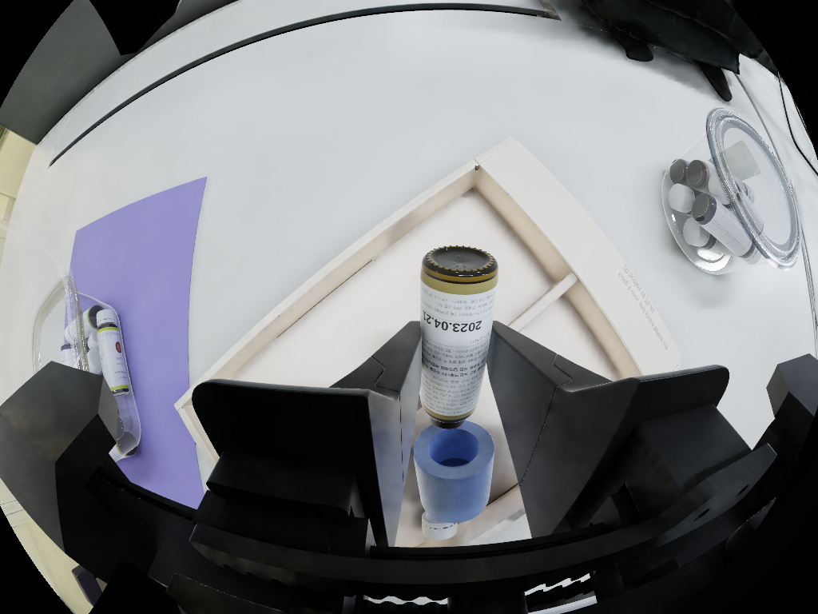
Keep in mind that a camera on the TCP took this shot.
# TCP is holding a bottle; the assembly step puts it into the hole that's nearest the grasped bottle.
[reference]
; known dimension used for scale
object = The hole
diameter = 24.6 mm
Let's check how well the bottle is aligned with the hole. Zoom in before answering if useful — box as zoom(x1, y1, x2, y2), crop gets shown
zoom(270, 220, 650, 600)
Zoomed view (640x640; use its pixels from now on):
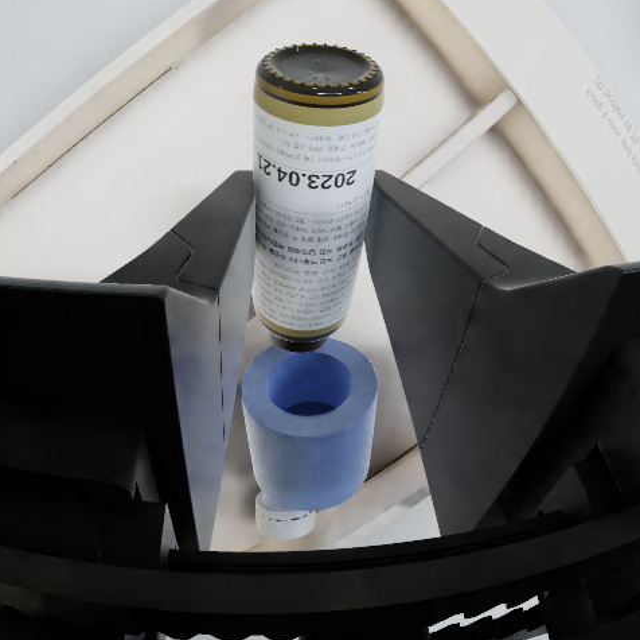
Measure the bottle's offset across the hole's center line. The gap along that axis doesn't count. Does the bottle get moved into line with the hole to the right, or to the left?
right
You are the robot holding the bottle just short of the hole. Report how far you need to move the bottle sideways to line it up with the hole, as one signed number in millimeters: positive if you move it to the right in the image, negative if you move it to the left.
+2.0 mm
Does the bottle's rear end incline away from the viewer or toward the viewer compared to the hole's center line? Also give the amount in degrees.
toward, 8°
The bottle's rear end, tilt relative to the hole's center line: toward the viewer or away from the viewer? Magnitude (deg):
toward, 8°
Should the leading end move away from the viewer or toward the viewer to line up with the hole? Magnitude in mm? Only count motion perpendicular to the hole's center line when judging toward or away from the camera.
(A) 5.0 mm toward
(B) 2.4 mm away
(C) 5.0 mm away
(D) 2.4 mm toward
B
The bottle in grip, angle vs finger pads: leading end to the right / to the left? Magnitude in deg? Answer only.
0°
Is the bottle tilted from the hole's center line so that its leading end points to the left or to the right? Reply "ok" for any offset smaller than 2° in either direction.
left
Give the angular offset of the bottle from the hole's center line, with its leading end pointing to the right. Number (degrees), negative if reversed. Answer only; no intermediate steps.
-6
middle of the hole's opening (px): (309, 382)
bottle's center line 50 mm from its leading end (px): (313, 159)
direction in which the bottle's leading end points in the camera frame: [0.02, 0.86, 0.52]
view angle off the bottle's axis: 40°
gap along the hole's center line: 24.4 mm
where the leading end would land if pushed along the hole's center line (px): (302, 389)
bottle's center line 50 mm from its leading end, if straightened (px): (286, 144)
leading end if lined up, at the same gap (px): (306, 320)
